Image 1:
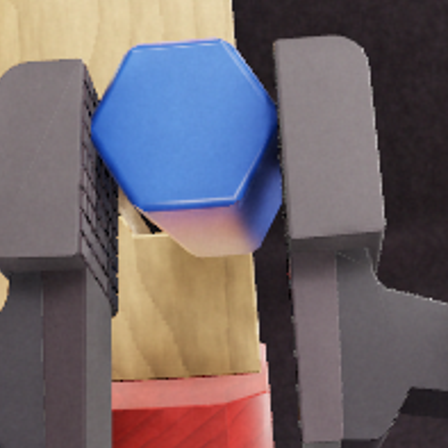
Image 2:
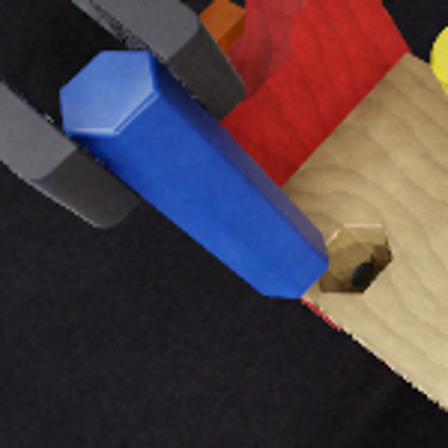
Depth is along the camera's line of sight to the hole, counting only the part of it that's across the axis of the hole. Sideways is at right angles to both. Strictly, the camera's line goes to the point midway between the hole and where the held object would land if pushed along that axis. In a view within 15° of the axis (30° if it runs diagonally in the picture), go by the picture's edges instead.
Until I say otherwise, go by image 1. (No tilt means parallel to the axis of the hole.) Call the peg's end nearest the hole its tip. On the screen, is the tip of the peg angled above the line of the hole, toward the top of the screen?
No

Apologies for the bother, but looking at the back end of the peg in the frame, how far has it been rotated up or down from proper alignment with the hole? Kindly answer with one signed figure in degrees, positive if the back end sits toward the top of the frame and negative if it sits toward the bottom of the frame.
+4°

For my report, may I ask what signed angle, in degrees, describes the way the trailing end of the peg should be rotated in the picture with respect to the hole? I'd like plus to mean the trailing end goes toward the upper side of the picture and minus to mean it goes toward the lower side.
-4°

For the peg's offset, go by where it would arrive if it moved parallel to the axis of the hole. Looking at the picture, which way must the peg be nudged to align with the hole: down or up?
Up

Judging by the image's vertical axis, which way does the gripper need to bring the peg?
Up

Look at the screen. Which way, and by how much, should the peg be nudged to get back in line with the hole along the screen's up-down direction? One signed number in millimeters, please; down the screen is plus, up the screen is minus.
-4 mm

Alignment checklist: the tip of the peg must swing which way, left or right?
left

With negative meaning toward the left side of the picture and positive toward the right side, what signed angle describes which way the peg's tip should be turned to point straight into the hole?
-2°

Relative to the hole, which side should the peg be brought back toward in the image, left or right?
Left
